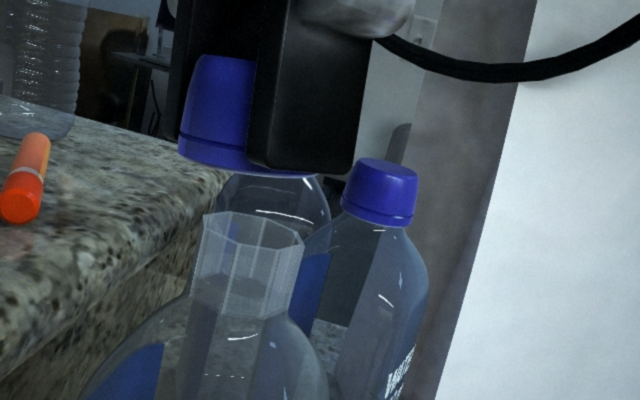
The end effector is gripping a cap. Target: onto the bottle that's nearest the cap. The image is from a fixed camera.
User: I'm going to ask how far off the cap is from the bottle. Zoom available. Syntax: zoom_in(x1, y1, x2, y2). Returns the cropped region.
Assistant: zoom_in(70, 80, 350, 360)
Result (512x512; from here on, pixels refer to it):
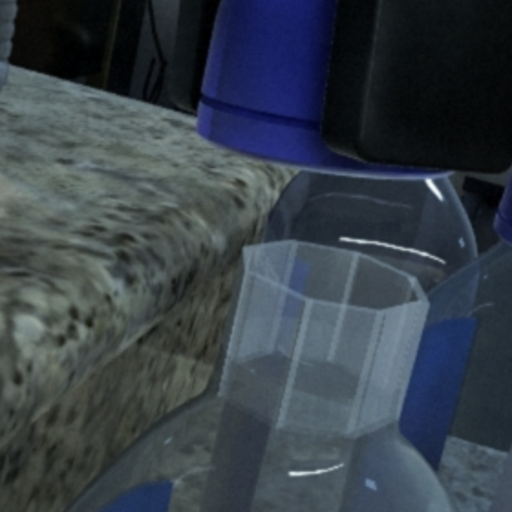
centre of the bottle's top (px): (335, 274)
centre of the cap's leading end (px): (331, 153)
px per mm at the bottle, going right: 7.6
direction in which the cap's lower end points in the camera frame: [-0.15, 0.97, 0.19]
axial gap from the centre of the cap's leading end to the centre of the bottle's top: 18 mm
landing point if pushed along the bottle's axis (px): (298, 291)
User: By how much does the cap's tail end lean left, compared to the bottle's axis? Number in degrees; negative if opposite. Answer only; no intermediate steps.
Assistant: +6
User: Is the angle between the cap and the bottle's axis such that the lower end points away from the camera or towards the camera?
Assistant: towards
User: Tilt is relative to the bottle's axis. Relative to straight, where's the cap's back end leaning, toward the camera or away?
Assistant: It's leaning away from the camera.
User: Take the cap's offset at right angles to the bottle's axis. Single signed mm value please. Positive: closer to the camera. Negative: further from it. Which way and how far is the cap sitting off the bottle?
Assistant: 10
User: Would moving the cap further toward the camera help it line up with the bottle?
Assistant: No
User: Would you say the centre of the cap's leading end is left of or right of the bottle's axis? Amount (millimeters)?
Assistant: left, 4 mm
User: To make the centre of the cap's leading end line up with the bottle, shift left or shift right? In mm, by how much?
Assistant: right, 4 mm
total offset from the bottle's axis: 11 mm
